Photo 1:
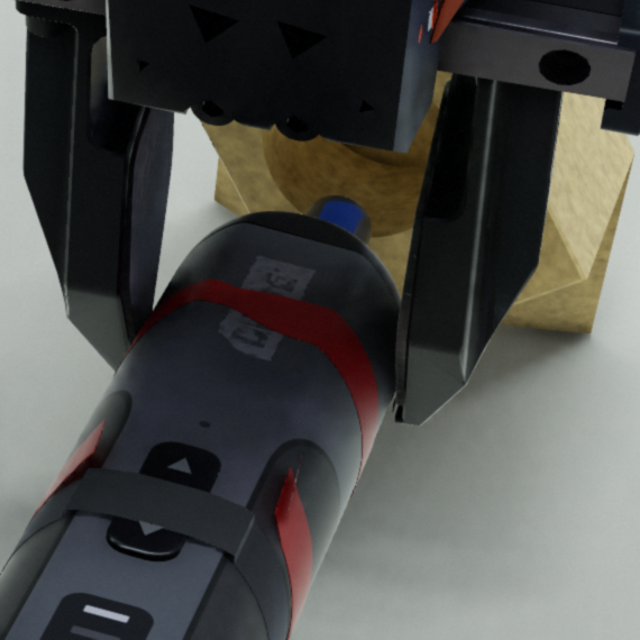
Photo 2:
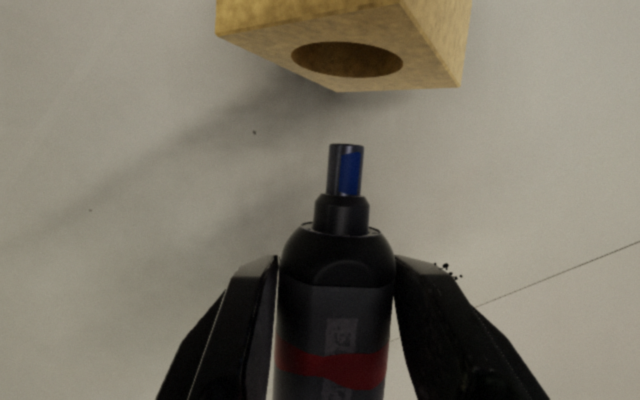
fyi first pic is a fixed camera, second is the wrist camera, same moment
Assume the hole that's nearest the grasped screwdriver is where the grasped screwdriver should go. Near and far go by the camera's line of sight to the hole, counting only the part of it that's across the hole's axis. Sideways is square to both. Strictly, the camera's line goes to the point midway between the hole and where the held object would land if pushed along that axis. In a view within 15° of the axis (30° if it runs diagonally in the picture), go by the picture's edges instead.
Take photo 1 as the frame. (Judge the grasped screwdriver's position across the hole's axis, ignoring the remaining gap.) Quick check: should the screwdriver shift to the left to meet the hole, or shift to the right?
It should shift to the left.
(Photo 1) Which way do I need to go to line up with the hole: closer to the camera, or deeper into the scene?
Closer to the camera.
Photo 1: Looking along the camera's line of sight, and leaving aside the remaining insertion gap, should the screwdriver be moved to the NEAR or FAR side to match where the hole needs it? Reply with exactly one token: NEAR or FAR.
NEAR
